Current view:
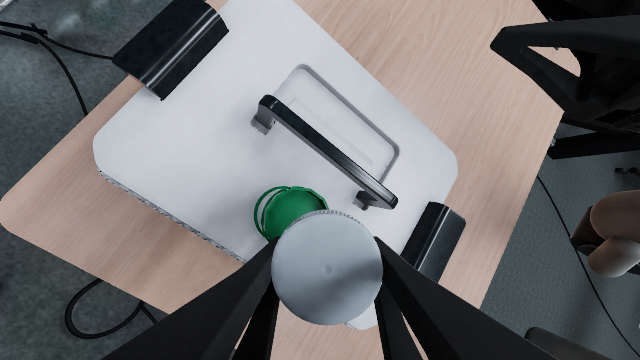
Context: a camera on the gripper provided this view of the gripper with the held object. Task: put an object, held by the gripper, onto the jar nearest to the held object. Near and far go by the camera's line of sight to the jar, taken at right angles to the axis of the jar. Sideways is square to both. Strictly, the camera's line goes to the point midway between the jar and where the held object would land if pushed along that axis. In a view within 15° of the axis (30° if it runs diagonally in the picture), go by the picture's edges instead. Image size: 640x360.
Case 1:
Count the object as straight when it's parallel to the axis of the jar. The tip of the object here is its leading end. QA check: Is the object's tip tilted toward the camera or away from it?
The tip is tilted 16° away from the camera.
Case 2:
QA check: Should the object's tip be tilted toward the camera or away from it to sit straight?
The tip should be tilted 16° toward the camera.
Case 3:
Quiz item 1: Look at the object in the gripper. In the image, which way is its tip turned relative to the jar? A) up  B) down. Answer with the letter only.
A
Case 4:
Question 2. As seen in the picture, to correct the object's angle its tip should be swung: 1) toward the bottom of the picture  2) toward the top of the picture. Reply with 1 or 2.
1
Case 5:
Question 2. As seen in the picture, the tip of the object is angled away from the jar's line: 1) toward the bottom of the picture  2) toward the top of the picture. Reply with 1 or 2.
2
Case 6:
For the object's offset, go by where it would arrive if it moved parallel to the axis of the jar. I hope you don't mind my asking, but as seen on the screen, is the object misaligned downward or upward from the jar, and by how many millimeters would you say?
Downward, 8.8 mm
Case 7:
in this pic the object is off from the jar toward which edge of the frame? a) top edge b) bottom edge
b
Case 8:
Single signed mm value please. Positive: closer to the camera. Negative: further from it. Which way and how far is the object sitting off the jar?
-9.8
